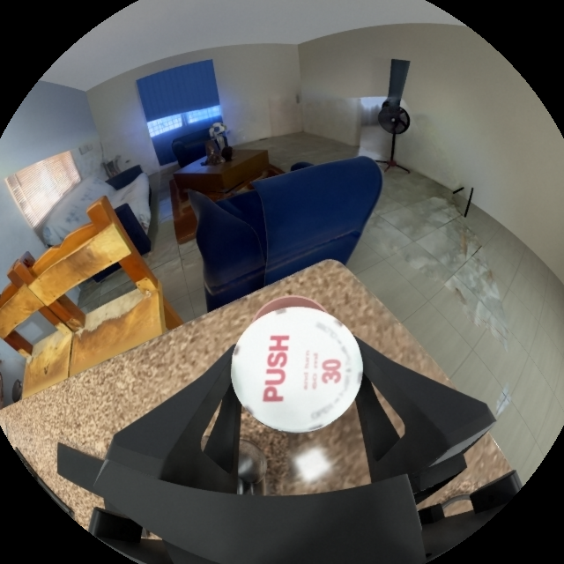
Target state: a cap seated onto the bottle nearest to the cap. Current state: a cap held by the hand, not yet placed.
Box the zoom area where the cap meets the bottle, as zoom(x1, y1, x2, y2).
zoom(150, 234, 480, 564)
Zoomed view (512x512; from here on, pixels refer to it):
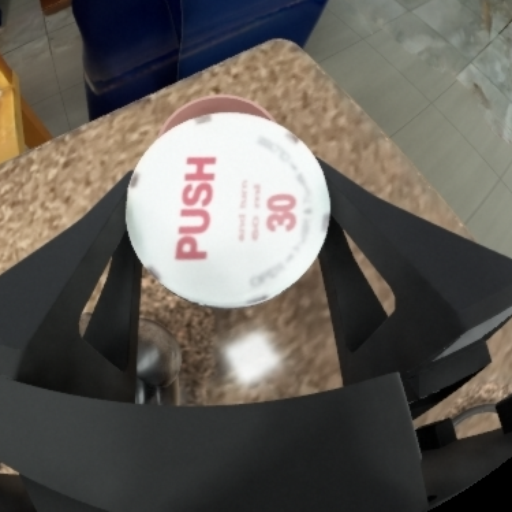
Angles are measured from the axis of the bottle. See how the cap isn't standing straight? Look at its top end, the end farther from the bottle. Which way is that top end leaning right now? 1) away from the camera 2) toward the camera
2
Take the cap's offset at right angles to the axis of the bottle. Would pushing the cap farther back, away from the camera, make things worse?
No
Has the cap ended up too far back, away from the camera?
No
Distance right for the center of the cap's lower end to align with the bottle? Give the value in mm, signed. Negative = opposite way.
-0.7
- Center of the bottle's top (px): [219, 146]
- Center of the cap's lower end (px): [227, 213]
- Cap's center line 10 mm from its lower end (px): [227, 205]
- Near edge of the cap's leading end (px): [236, 309]
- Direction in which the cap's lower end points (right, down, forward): [0.07, 0.60, 0.80]
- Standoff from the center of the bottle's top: 12.2 mm
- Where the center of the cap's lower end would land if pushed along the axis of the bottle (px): [228, 224]
